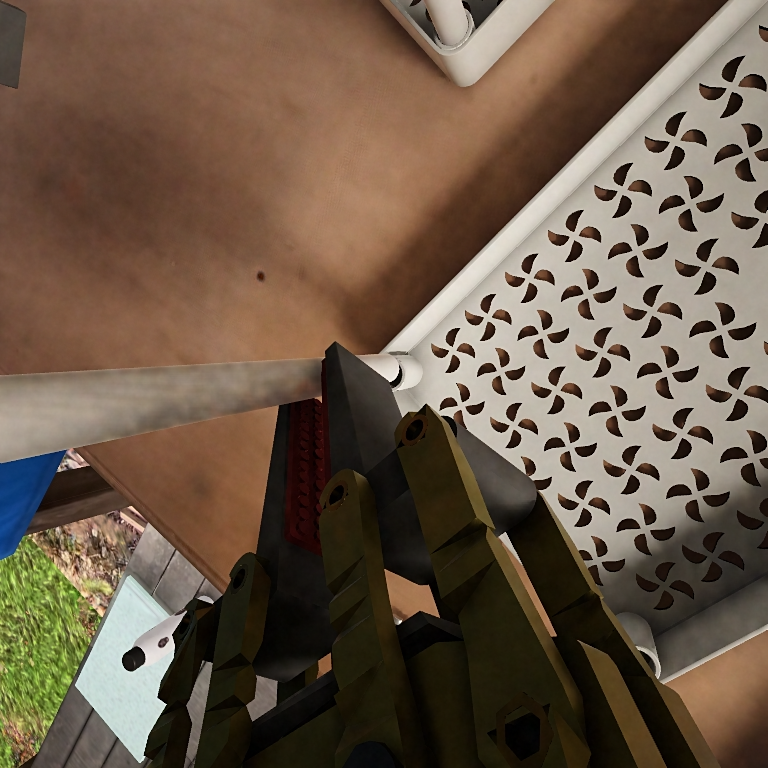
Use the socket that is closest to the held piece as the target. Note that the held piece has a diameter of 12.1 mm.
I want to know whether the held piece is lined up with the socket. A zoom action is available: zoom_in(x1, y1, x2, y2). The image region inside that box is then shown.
zoom_in(340, 320, 440, 420)
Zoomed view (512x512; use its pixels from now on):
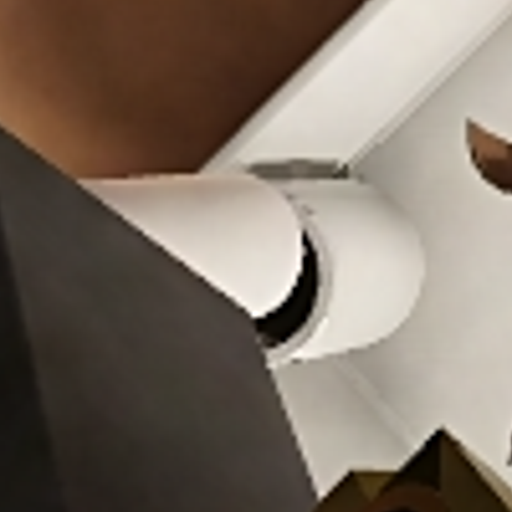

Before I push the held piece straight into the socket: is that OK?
Not yet. Move the held piece 3 mm down in the image and 3 mm away from the camera. Then push it straight in.
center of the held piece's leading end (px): (234, 246)
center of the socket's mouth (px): (249, 276)
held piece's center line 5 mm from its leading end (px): (211, 249)
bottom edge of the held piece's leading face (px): (243, 320)
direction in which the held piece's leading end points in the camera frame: [0.37, -0.08, 0.92]
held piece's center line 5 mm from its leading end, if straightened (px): (211, 248)
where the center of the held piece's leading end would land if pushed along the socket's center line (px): (278, 242)
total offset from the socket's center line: 4 mm
